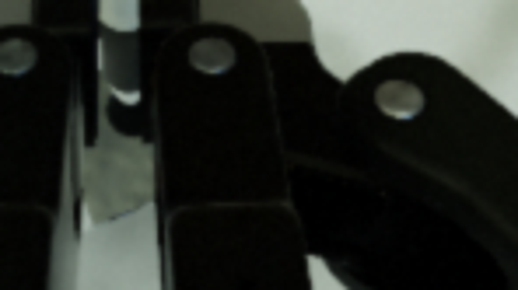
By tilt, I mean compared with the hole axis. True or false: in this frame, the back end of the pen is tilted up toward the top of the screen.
True
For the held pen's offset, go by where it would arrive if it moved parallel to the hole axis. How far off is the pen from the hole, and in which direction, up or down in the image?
2.3 mm up
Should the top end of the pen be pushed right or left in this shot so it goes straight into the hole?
Right.
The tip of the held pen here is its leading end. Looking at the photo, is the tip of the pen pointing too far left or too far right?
It's pointing too far right.
